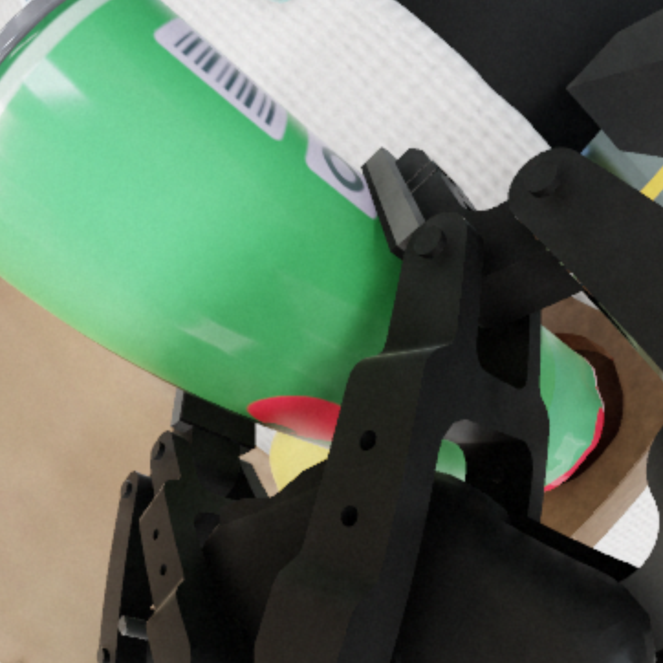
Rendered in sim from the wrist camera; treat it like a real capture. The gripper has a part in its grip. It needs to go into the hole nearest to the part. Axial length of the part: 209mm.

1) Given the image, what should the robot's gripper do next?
Shift the part 7.2 mm to the right and 2.7 mm toward the top of the picture. Then push it straight in.
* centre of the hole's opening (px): x=544, y=408
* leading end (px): x=527, y=417
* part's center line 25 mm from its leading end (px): x=500, y=405
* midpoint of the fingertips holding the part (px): x=299, y=269
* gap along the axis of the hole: 4.9 mm
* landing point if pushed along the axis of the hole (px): x=531, y=420
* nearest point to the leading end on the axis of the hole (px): x=540, y=406
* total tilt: 2°
